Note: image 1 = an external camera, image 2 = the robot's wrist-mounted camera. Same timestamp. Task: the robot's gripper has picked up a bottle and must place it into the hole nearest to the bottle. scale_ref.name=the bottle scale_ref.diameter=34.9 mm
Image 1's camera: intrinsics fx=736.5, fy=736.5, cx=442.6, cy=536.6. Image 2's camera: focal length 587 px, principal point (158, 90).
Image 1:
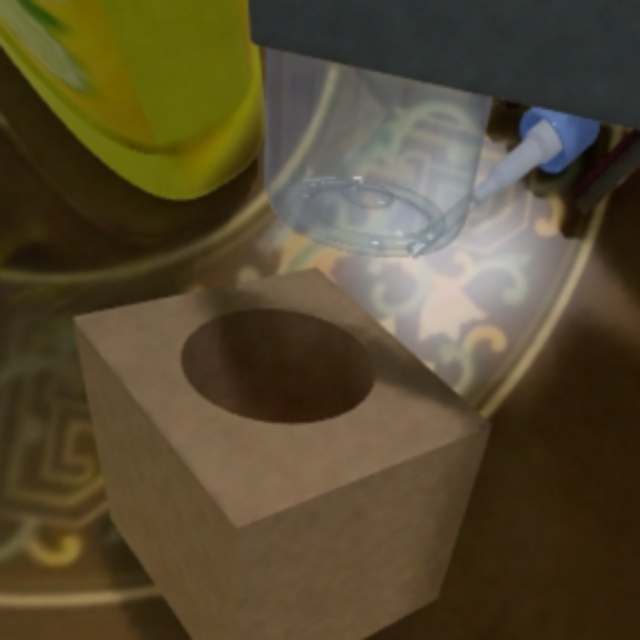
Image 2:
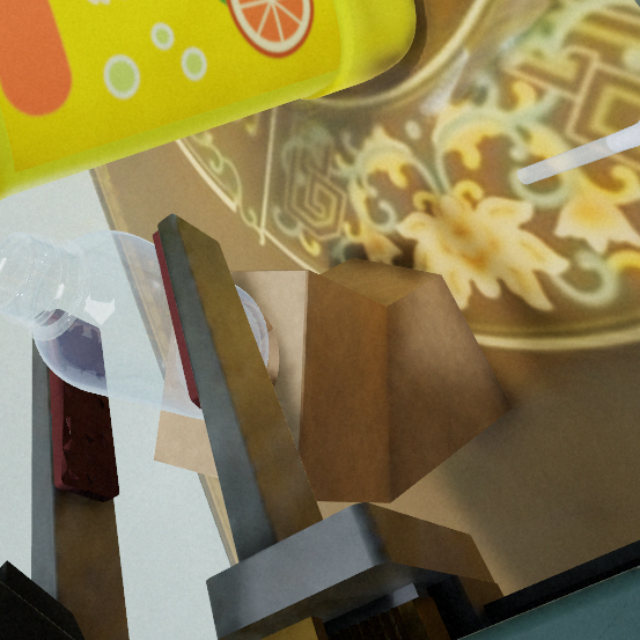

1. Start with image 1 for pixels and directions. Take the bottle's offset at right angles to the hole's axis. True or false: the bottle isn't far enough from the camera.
False
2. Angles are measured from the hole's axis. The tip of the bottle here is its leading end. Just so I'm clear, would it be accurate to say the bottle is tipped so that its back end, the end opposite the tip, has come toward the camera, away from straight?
No
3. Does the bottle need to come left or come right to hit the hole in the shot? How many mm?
Left, 13 mm
